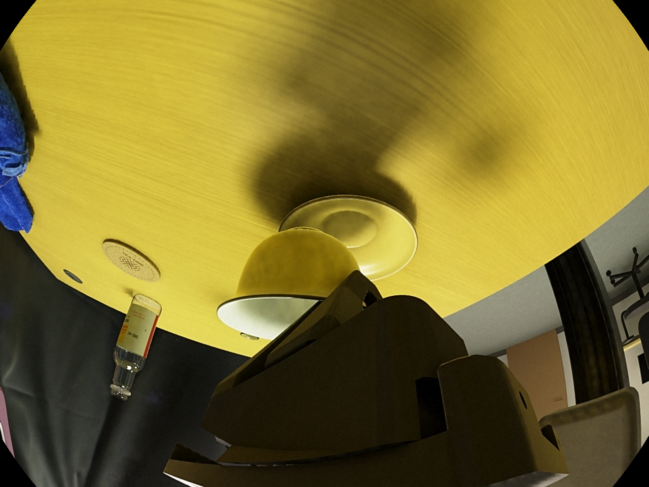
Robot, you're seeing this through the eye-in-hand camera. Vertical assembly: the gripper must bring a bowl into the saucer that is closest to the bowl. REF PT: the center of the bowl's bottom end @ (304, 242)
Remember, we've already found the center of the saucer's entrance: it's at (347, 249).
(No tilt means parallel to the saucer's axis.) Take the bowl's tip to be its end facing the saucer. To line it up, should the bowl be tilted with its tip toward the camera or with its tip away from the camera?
Tilt it 3.2° with its tip away from the camera.

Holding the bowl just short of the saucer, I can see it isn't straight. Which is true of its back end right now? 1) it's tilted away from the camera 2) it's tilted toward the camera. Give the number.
1

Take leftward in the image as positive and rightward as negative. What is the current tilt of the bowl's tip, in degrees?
5.1°

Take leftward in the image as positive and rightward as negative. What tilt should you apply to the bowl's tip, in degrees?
-5.1°

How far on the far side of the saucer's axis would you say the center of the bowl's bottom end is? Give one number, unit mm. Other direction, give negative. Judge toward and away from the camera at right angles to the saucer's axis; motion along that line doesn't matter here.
-8.1

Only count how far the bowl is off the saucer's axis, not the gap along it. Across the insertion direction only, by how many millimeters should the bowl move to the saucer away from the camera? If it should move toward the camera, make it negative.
+8.1 mm
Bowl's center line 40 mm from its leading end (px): (301, 300)
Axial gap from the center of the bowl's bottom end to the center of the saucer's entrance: 4.1 mm
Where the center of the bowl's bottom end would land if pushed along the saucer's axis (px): (305, 237)
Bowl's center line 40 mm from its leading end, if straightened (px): (295, 298)
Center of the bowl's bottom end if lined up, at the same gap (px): (347, 254)
